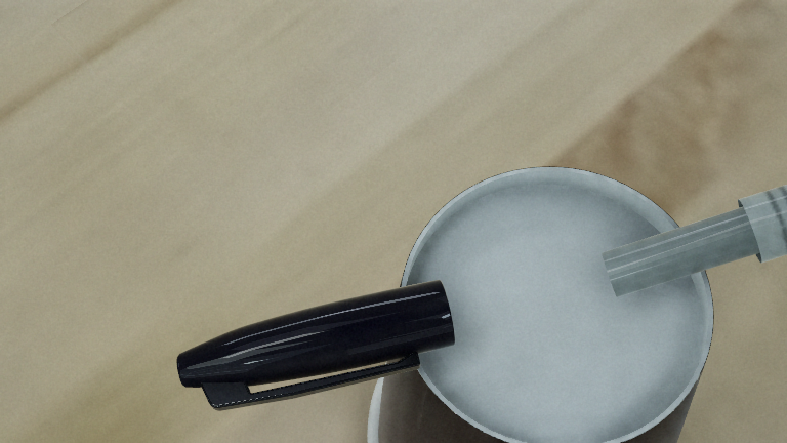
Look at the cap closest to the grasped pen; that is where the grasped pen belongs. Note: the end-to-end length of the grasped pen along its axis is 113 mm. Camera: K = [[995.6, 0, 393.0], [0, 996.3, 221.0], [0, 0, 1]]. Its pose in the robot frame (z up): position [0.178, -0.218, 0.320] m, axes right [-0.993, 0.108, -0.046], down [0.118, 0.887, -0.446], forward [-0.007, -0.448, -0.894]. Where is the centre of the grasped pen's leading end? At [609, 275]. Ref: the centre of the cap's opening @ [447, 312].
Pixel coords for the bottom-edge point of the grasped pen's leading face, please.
[617, 297]
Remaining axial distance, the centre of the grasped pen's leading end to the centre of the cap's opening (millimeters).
31.4 mm
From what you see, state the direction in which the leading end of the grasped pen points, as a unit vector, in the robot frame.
[0.95, 0.08, -0.30]
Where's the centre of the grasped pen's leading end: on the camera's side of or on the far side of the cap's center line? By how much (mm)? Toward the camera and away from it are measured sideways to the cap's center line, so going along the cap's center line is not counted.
1.5 mm to the camera's side
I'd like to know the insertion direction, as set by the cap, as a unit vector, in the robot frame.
[0.99, 0.11, 0.01]
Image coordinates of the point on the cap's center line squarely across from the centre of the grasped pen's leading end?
[607, 276]
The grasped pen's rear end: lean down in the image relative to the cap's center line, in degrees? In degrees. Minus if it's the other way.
-5
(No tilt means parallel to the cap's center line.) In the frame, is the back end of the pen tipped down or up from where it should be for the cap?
up
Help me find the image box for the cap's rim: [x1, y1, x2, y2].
[441, 285, 454, 339]
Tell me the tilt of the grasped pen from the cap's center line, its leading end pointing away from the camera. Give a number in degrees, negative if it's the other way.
17
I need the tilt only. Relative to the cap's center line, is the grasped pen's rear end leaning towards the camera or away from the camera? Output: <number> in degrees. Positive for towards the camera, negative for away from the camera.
17
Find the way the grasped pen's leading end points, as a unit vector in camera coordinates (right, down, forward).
[-0.92, 0.32, 0.23]
